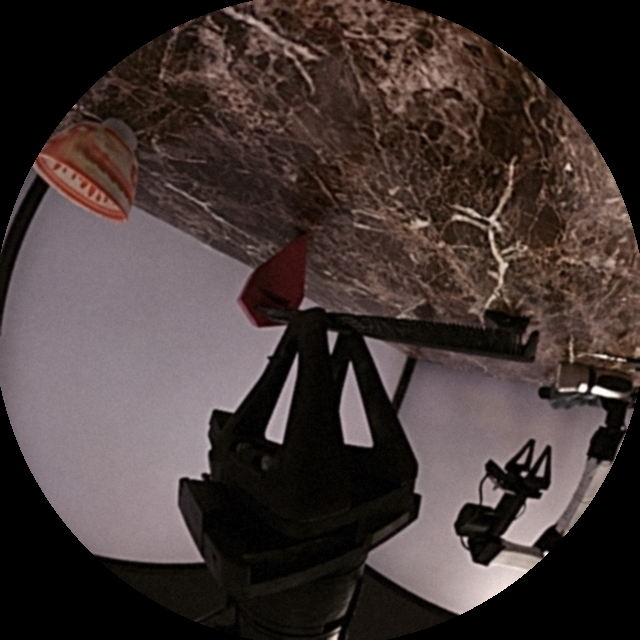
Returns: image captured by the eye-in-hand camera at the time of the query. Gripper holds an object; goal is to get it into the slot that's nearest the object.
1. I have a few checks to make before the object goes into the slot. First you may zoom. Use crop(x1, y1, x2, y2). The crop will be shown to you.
crop(200, 250, 300, 350)
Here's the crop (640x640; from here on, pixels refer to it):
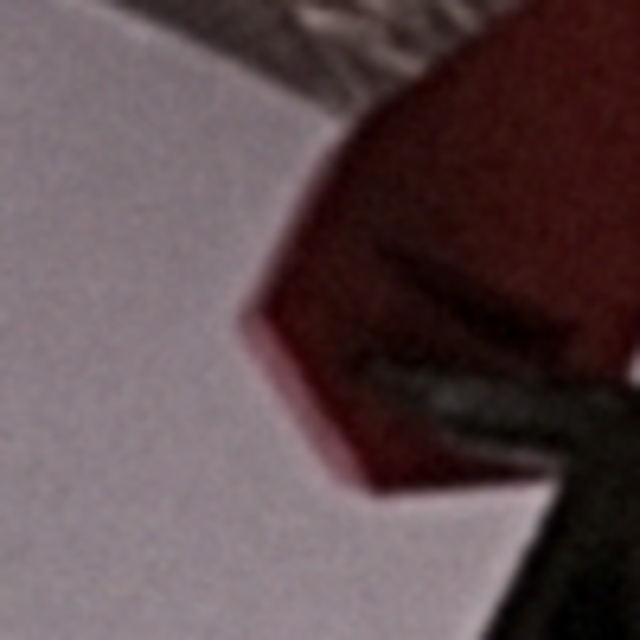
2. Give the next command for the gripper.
Tilt the object's tail end 9° left and 2° toward the top of the picture, pivoting on its leading end. Move the object 8.5 mm right and 13.0 mm toward the top of the picture. Then guide it straight in.
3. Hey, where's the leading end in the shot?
(413, 404)
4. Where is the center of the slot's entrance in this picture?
(473, 302)
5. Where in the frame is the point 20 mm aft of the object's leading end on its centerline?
(479, 411)
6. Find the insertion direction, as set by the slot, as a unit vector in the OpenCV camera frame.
[-0.45, -0.04, 0.89]
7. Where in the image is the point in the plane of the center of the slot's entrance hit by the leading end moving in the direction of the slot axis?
(409, 404)
